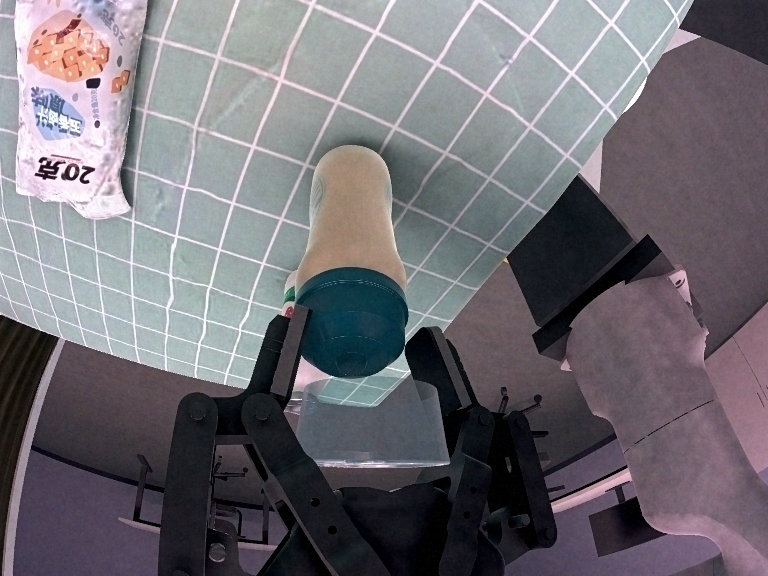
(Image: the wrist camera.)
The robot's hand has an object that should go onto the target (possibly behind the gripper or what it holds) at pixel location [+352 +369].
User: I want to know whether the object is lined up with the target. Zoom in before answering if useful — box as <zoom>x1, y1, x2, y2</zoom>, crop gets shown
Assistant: <zoom>280, 320, 490, 530</zoom>
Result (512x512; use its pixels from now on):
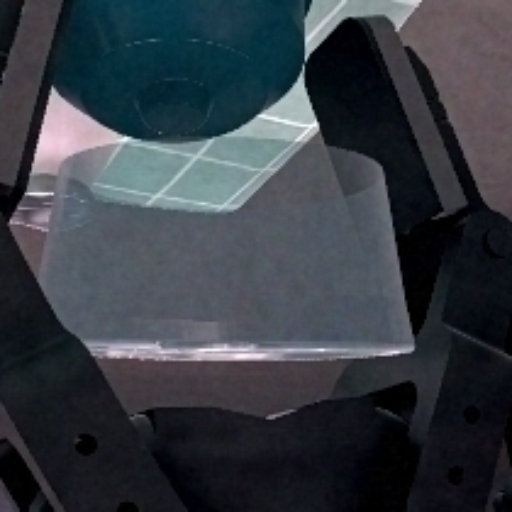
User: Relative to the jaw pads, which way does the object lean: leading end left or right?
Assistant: Right
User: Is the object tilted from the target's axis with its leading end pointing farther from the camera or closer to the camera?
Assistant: Closer
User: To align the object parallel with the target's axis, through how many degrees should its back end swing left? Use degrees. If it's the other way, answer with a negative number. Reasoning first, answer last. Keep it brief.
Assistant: Leading end at x=220, y=179
20 mm back along its center line: x=220, y=313
If it were straight, that would be at x=229, y=305
The difference has a component of 9.1 px left
At about 7.21 px/mm, that's 9.1 / 7.21 = 1.3 mm
Its back end leans asin(1.3 / 20) = 4° that way, so its leading end points right
Answer: -4
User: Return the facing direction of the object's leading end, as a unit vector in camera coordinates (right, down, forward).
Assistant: [-0.01, -0.87, 0.49]
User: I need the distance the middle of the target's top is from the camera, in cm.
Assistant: 13.7 cm
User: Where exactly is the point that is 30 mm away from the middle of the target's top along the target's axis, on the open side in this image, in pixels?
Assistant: x=182, y=303
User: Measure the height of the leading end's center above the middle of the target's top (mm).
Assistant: 10.7 mm
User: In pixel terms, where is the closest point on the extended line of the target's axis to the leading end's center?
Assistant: x=177, y=181
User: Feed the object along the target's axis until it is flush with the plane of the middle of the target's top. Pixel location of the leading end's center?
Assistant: x=216, y=118
